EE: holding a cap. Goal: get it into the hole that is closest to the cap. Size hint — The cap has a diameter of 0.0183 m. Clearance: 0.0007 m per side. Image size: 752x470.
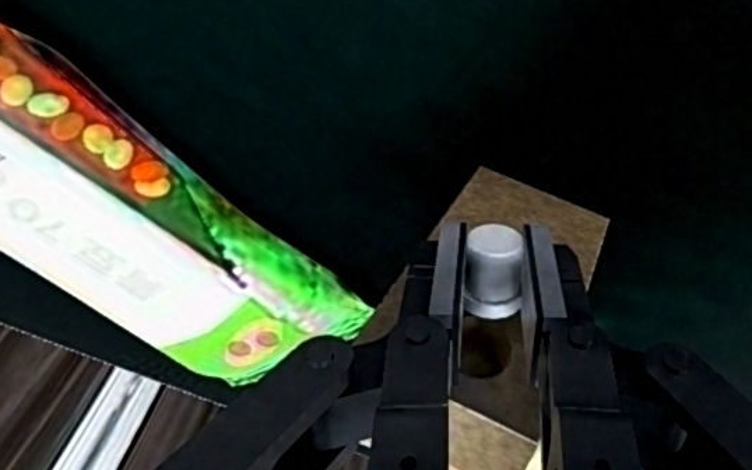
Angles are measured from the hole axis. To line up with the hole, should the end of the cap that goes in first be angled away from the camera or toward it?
away
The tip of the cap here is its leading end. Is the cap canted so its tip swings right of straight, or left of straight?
Right
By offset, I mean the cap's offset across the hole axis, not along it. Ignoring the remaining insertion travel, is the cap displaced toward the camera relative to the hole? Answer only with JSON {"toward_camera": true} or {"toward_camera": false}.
{"toward_camera": false}
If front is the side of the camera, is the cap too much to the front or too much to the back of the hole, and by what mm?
Too much to the back, 7.7 mm.
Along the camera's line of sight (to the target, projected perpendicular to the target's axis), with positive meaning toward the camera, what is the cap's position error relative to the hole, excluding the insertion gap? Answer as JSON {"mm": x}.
{"mm": -7.7}
